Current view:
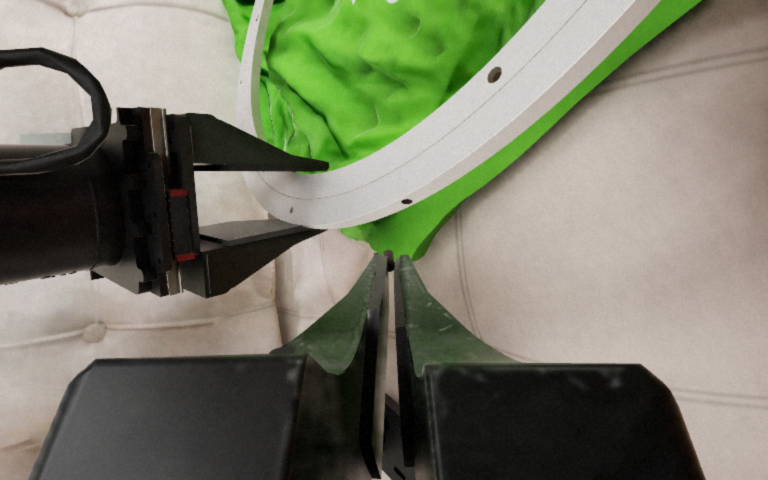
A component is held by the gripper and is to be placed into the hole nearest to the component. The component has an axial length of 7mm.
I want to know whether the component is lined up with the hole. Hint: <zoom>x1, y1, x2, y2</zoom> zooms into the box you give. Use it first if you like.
<zoom>350, 180, 460, 290</zoom>
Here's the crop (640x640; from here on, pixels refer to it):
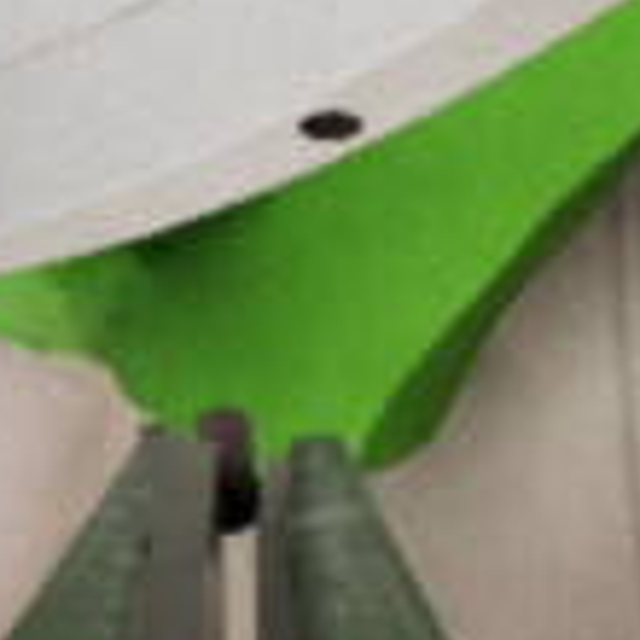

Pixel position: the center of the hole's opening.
(331, 126)

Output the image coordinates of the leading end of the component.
(221, 431)

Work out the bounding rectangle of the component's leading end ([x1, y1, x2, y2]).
[188, 407, 254, 454]

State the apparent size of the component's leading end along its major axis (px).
66

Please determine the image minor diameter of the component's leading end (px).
47

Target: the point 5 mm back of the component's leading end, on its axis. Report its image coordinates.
(225, 488)

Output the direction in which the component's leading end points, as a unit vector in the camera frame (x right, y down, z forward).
[-0.04, -0.67, 0.74]

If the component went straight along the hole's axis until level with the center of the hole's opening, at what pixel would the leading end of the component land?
(215, 106)

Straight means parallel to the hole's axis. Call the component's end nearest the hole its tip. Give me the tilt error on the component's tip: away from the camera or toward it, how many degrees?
Away from the camera, 26°

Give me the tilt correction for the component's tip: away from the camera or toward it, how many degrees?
Toward the camera, 26°

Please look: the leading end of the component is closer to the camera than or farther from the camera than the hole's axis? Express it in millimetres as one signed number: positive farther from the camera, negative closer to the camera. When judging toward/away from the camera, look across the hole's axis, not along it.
-3

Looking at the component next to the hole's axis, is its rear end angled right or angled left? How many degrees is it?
2 deg right

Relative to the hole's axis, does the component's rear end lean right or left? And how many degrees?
2 deg right
